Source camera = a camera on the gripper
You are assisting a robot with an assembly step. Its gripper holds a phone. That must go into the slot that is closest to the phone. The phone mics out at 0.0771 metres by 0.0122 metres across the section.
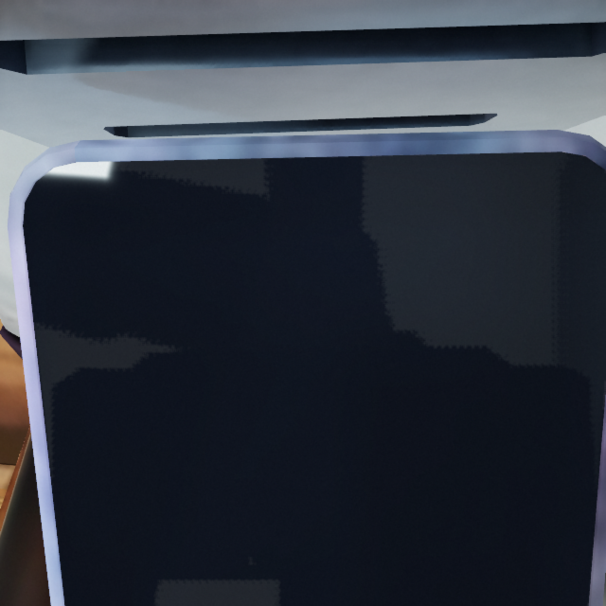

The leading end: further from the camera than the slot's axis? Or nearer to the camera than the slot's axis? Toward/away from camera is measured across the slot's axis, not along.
Further

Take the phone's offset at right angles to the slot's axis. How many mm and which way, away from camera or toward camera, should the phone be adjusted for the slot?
0.8 mm toward the camera.

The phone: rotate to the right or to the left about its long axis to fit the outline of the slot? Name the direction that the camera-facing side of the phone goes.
Right

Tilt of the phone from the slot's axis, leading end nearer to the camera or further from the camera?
Nearer

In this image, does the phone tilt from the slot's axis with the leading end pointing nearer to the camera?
Yes
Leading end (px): (316, 136)
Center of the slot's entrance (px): (316, 49)
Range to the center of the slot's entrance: 8.4 cm
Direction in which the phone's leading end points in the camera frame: [-0.02, -0.98, -0.20]
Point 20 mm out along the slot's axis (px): (321, 215)
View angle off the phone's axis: 87 degrees
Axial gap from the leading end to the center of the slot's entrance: 10.2 mm
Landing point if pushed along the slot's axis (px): (313, 51)
